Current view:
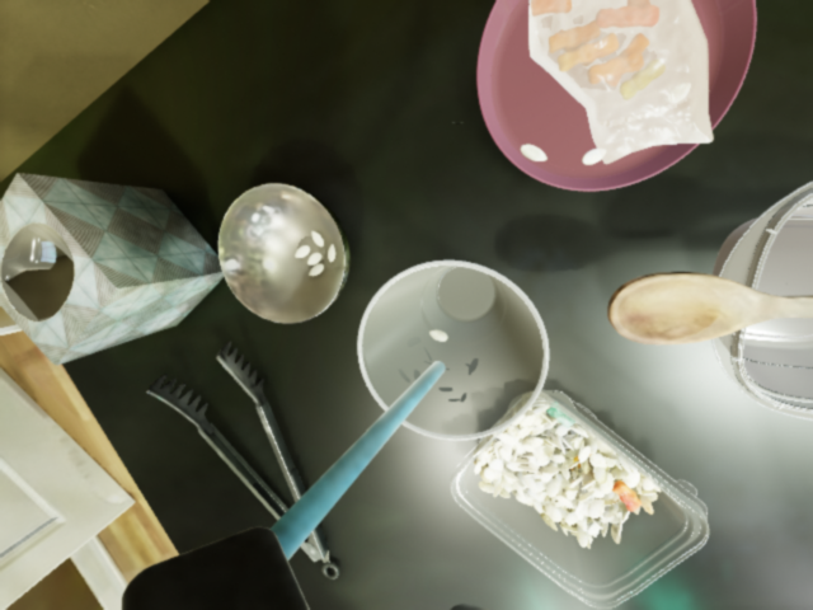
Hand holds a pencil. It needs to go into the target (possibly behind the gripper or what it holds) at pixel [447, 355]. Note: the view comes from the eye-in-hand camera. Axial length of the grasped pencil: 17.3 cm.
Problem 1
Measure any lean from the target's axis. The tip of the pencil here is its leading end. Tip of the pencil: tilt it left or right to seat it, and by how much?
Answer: Left by 9°
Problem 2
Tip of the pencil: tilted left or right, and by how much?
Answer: Right by 9°
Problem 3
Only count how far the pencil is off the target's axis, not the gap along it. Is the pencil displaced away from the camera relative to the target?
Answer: Yes
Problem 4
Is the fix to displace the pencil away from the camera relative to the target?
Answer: No
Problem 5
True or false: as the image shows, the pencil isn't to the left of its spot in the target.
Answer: False
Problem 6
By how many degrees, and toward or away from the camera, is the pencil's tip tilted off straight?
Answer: 2 degrees, away from the camera.
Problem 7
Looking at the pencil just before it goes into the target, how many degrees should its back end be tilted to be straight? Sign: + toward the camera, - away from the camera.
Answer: -2°
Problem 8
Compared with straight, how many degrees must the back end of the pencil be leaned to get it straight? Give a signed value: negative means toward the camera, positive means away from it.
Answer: +2°
